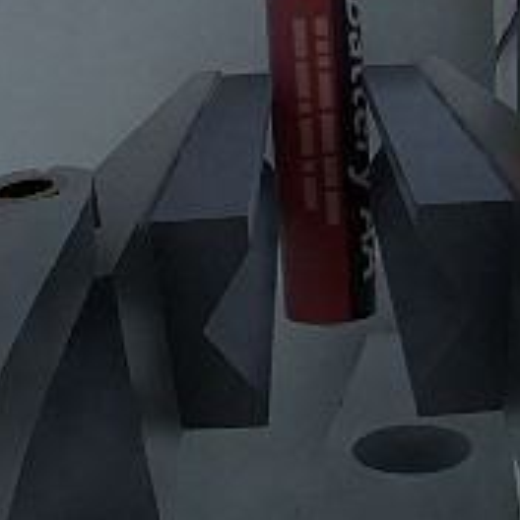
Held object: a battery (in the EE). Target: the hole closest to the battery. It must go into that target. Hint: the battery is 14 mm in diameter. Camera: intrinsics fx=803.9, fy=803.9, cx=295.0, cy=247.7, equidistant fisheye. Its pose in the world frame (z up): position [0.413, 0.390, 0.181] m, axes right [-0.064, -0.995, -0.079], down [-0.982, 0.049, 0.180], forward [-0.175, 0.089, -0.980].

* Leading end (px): (331,323)
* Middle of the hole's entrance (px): (412,447)
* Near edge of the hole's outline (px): (416,474)
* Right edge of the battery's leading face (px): (376,321)
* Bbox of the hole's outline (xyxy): [352, 424, 472, 474]
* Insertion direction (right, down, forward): [0.06, 0.98, 0.18]
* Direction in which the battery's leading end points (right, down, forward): [0.06, 0.99, 0.10]
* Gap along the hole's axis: 20.9 mm
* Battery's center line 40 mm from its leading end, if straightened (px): (316,52)
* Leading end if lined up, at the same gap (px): (409,320)
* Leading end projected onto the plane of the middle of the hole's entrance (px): (337,450)

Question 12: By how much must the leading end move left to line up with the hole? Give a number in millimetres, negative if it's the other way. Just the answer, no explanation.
-11.7

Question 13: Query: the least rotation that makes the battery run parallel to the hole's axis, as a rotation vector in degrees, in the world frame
[0, -4, 0]

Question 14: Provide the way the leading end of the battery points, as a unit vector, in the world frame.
[-1.00, -0.01, 0.07]

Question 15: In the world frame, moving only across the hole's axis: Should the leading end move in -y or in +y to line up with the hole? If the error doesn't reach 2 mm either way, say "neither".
-y

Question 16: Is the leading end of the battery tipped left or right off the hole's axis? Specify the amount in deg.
0°

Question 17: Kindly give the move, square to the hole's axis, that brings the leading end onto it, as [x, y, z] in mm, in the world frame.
[0.0, -11.7, 0.0]

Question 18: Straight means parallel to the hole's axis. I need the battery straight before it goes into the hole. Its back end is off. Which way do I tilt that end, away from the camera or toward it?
Toward the camera.

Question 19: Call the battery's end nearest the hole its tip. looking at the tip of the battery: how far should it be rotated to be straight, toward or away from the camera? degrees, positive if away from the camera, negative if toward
+4°
